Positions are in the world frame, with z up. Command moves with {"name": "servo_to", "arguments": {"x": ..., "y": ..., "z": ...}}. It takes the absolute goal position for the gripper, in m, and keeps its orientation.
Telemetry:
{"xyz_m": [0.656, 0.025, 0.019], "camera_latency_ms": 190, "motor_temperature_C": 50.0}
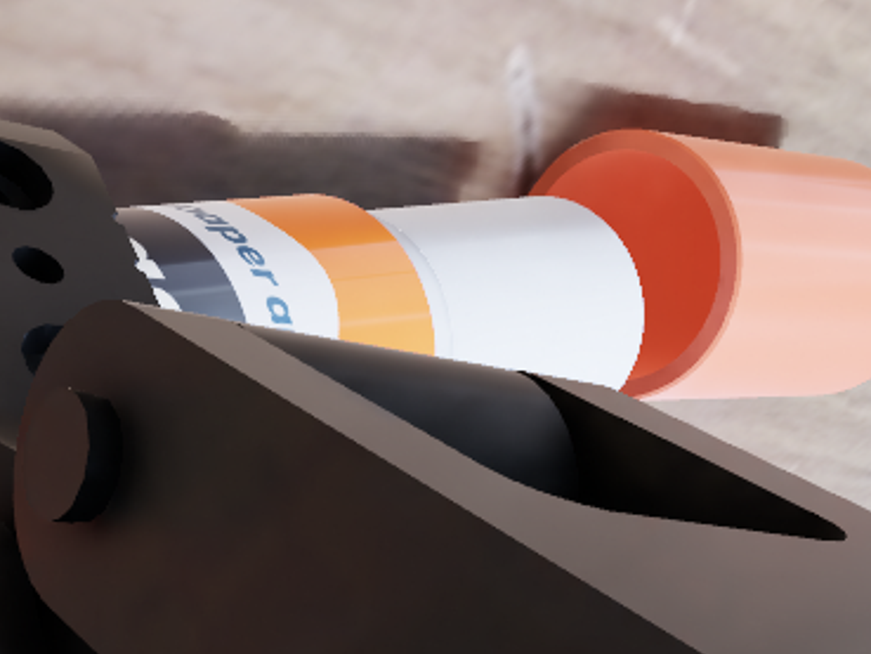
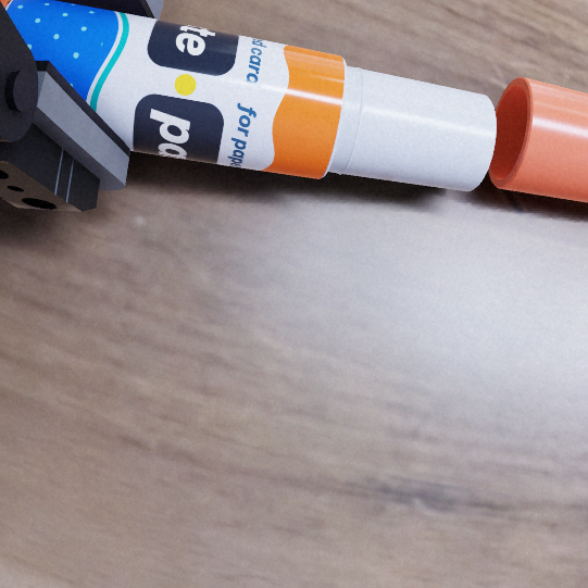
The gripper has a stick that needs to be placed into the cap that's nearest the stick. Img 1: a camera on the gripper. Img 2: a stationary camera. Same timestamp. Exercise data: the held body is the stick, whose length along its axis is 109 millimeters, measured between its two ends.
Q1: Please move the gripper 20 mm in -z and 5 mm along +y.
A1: {"name": "servo_to", "arguments": {"x": 0.656, "y": 0.030, "z": -0.001}}
